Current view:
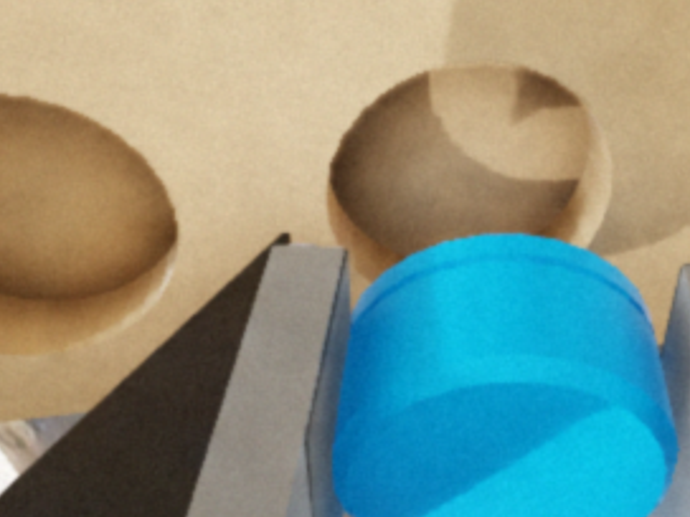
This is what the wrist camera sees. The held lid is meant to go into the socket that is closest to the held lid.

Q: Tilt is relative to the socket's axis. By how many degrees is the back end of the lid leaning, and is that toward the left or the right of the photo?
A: 9°, toward the left.
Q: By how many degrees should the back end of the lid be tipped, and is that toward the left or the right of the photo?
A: 9°, toward the right.
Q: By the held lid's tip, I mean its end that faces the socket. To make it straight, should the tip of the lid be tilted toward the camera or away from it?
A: The tip should be tilted 6° away from the camera.
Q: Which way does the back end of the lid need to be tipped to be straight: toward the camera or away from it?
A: The back end needs to be tipped toward the camera.
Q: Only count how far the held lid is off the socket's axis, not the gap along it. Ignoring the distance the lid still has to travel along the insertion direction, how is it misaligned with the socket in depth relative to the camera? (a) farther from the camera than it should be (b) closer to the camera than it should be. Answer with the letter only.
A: a
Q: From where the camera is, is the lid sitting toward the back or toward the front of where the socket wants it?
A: back
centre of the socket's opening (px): (472, 194)
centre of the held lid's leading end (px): (499, 346)
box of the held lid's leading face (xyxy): [345, 231, 652, 441]
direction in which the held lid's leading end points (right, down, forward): [-0.05, -0.58, 0.82]
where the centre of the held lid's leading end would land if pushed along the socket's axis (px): (477, 263)
